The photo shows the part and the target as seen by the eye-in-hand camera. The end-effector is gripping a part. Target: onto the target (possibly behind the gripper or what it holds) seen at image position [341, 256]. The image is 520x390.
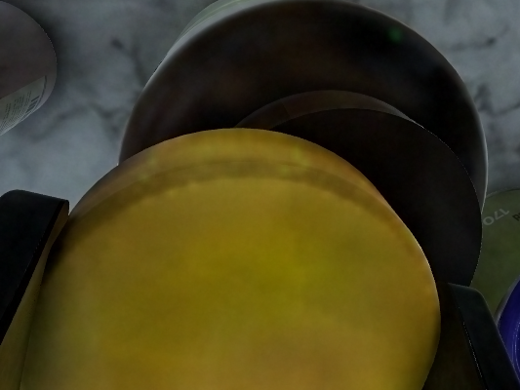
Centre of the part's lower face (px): (237, 299)
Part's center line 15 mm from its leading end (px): (242, 366)
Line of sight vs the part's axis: 33 degrees
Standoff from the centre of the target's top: 3 mm
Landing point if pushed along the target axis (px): (236, 289)
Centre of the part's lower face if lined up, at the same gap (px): (345, 264)

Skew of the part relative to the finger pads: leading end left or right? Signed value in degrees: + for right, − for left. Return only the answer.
0

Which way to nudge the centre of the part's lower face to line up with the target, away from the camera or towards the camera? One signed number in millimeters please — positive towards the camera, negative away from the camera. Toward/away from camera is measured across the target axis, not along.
1

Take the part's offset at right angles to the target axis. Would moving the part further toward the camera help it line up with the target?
Yes
